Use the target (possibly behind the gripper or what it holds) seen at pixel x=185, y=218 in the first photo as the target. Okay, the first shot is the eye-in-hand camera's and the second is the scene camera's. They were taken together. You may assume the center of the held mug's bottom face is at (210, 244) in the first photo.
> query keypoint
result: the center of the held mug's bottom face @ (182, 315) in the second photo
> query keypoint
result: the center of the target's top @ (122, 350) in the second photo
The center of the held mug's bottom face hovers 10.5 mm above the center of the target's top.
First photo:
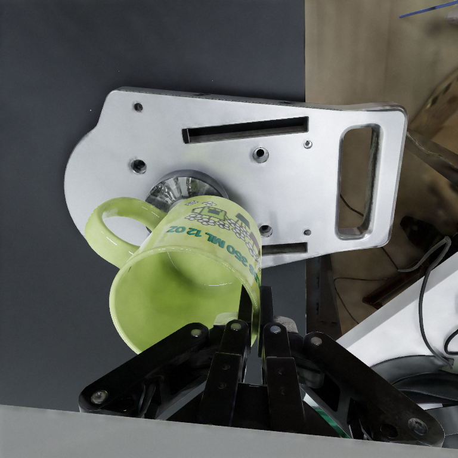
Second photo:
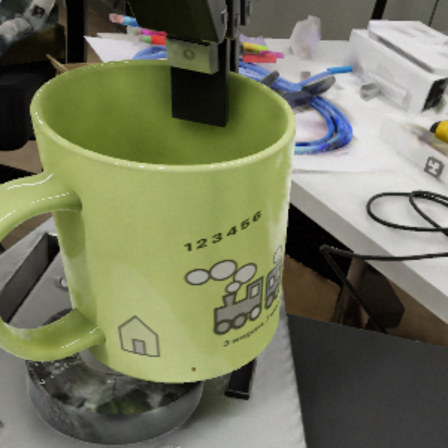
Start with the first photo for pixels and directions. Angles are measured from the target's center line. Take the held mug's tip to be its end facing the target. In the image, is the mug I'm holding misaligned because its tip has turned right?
Yes
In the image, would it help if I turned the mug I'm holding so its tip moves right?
No
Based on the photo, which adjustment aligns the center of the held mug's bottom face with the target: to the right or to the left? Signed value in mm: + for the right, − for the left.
-23.9
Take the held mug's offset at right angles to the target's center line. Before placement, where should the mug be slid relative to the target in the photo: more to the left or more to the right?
It should be slid more to the left.
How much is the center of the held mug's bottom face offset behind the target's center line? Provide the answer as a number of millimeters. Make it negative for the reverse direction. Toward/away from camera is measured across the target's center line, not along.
12.2
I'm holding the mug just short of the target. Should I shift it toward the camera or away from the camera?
I should shift it toward the camera.
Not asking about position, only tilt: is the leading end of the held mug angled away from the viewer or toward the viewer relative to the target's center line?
Away
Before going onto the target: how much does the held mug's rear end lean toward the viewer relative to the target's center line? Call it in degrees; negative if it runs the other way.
6
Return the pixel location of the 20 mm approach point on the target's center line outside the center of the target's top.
(182, 230)
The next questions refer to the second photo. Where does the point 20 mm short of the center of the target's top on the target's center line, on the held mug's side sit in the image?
(125, 314)
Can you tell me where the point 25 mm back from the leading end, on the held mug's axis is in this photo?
(179, 270)
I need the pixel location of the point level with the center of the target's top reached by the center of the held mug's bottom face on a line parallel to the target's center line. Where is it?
(179, 333)
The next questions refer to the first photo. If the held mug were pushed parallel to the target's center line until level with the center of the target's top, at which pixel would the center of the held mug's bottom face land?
(211, 237)
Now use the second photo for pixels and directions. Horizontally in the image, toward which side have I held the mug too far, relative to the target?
The right.
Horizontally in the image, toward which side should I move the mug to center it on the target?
The left.
